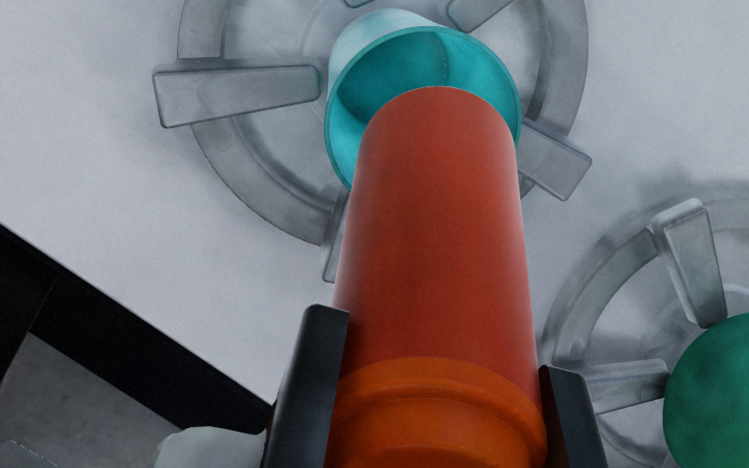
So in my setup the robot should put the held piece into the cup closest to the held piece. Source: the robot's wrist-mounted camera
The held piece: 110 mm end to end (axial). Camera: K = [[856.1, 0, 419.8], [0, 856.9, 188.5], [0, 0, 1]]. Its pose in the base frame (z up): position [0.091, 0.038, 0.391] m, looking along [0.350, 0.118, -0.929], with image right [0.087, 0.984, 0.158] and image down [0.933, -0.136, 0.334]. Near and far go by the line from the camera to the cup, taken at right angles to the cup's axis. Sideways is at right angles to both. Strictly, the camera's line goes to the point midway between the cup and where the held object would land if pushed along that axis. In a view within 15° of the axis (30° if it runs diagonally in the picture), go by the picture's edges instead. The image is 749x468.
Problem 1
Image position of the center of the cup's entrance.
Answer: (424, 126)
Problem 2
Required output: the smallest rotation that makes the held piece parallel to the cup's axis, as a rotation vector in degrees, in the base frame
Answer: [-9, -10, 0]
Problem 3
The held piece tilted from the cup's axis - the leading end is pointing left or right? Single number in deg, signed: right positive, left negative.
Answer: 13
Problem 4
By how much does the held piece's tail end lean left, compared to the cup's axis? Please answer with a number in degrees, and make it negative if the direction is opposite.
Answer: 13
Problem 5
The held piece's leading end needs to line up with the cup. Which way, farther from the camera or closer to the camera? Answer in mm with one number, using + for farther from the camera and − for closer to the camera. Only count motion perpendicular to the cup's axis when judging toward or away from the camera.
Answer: -2
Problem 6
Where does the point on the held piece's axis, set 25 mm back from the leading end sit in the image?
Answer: (439, 214)
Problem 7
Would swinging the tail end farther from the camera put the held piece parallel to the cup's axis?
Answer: No
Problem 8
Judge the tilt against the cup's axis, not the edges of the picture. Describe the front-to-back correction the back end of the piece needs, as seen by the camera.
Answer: Leaning toward the camera
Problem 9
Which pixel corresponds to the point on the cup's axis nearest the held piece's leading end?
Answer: (436, 146)
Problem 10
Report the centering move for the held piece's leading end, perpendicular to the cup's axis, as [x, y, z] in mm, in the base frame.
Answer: [-2.1, 0.1, 0.0]
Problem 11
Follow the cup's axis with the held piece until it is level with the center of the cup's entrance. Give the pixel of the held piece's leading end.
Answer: (424, 135)
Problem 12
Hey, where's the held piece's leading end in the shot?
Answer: (436, 155)
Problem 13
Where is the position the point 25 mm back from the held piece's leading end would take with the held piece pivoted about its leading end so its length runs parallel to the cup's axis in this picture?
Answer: (458, 193)
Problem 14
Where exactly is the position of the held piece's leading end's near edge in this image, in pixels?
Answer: (397, 93)
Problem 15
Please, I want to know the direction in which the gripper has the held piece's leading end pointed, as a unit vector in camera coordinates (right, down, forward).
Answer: [-0.01, -0.51, 0.86]
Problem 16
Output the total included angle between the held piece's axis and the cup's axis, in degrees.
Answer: 14
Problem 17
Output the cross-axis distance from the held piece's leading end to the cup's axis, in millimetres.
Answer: 2
